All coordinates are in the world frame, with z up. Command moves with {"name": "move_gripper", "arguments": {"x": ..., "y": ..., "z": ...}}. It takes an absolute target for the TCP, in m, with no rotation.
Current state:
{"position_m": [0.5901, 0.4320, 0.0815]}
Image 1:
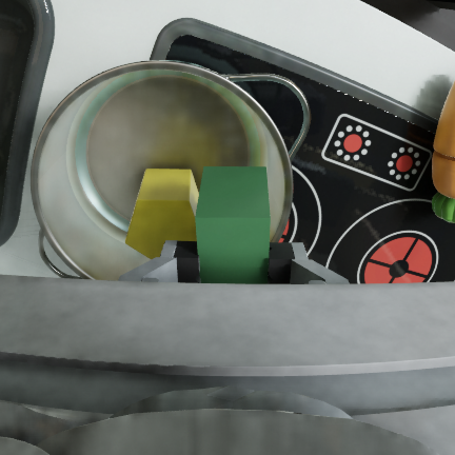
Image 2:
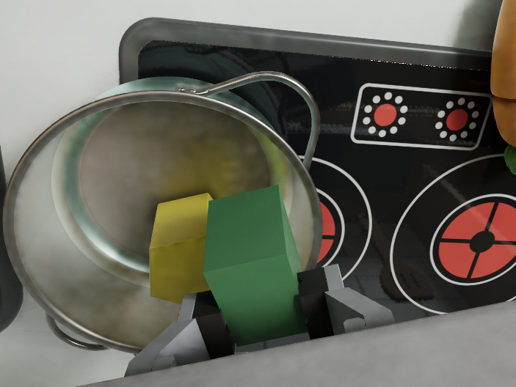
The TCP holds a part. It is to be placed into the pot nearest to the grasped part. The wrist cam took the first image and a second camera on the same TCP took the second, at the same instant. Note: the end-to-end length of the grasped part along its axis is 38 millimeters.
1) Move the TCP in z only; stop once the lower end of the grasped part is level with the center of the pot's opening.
{"name": "move_gripper", "arguments": {"x": 0.5901, "y": 0.4320, "z": 0.0771}}
